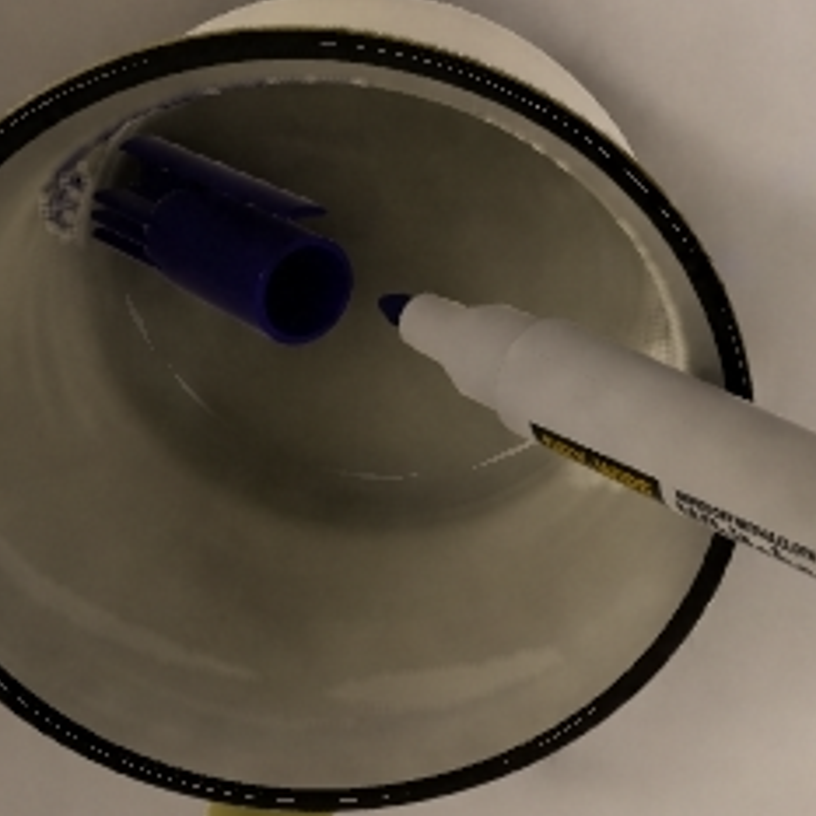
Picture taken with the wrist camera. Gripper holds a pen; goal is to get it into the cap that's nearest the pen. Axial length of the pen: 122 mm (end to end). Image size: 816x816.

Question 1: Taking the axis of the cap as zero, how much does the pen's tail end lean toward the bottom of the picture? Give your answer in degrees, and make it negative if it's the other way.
-0.4
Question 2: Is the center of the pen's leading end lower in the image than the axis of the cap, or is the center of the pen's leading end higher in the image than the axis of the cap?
higher
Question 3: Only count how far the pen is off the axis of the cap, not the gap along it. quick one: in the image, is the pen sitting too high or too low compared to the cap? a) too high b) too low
a
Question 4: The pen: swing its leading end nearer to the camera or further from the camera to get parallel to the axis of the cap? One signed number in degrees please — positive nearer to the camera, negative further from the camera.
-0.1
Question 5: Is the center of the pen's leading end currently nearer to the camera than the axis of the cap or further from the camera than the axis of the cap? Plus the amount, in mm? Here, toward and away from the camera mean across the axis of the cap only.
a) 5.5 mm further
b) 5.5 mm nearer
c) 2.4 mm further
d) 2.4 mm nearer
b
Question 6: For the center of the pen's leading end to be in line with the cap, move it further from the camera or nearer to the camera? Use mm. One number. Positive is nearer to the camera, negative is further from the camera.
-5.5
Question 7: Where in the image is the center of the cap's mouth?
x=306, y=291
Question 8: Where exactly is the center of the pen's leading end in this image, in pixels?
x=381, y=300
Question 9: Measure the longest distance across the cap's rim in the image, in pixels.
96 px
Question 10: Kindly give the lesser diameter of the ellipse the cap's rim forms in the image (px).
75 px
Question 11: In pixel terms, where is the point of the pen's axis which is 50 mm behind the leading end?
x=675, y=438
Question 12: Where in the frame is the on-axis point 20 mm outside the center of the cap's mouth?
x=405, y=340
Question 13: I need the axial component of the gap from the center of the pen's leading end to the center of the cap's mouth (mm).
18.6 mm
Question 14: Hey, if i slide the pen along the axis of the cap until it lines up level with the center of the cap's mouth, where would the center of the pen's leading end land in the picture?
x=288, y=255
